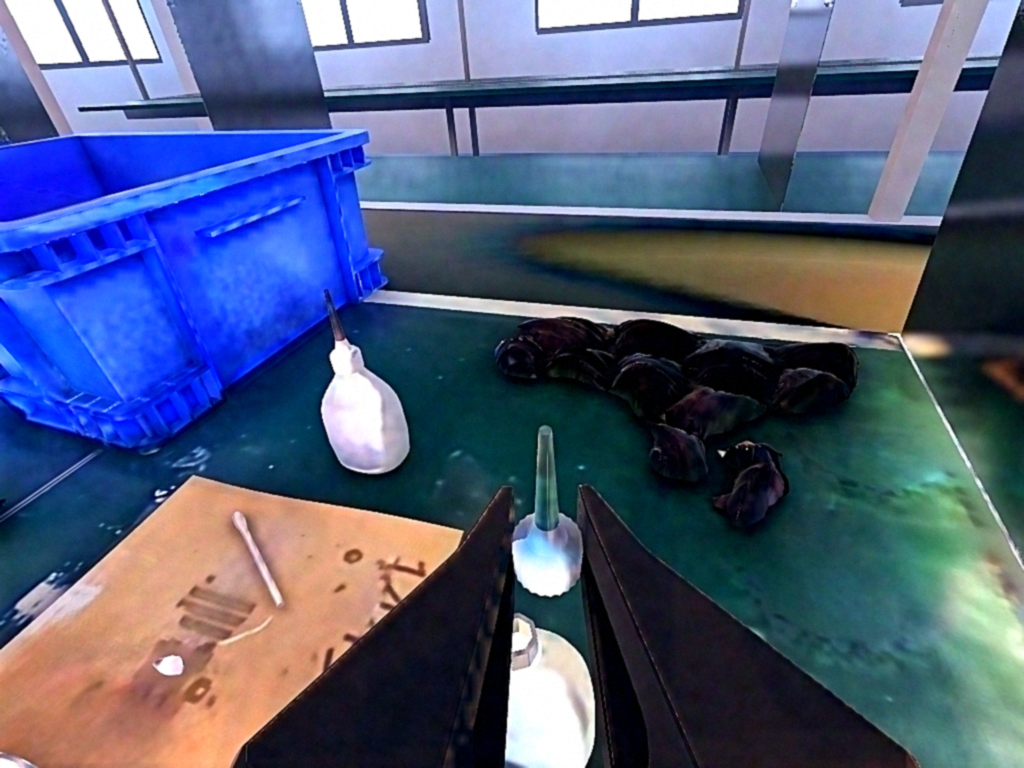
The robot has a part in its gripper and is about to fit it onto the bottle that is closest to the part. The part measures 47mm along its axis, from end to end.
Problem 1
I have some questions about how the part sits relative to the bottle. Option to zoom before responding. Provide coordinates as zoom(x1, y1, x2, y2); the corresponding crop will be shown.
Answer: zoom(340, 320, 730, 710)
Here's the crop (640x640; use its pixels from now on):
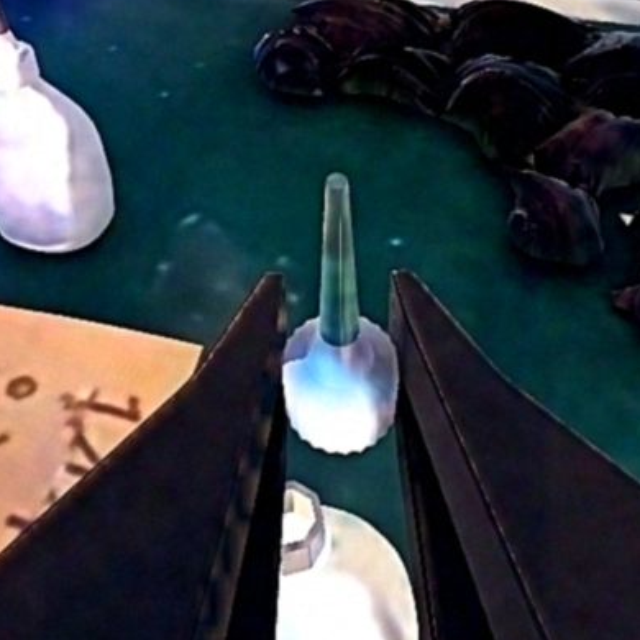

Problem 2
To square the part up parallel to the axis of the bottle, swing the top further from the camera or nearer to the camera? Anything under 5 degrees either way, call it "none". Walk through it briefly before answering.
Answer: Leading end at [340, 398]
30 mm back along its center line: [338, 275]
If it were straight, that would be at [336, 248]
The difference has a component of 25.2 px nearer to the camera
At about 6.22 px/mm, that's 25.2 / 6.22 = 4.1 mm
Its top leans asin(4.1 / 30) = 8° that way, so its leading end points further from the camera
So: Further

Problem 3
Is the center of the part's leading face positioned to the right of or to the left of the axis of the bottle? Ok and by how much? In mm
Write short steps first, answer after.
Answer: Leading end at [340, 398], bottle at [287, 515]
Gap along the axis ≈ 33.6 mm
Pushed straight on, it lands at [343, 519]
Its miss has a component of 56.0 px to the right
Scale that way ≈ 5.96 px/mm
Offset = 56.0 / 5.96 = 9.4 mm
So: 9.4 mm right

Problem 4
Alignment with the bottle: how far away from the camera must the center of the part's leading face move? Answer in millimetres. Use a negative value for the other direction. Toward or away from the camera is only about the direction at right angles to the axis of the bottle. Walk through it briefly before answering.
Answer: Leading end at [340, 398], bottle at [287, 515]
Gap along the axis ≈ 33.6 mm
Pushed straight on, it lands at [343, 519]
Its miss has a component of 6.6 px nearer to the camera
Scale that way ≈ 5.97 px/mm
Offset = 6.6 / 5.97 = 1.1 mm
So: 1.1
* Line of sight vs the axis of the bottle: 28 degrees
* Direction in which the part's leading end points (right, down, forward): [0.06, 0.73, 0.68]
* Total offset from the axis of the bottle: 9.5 mm
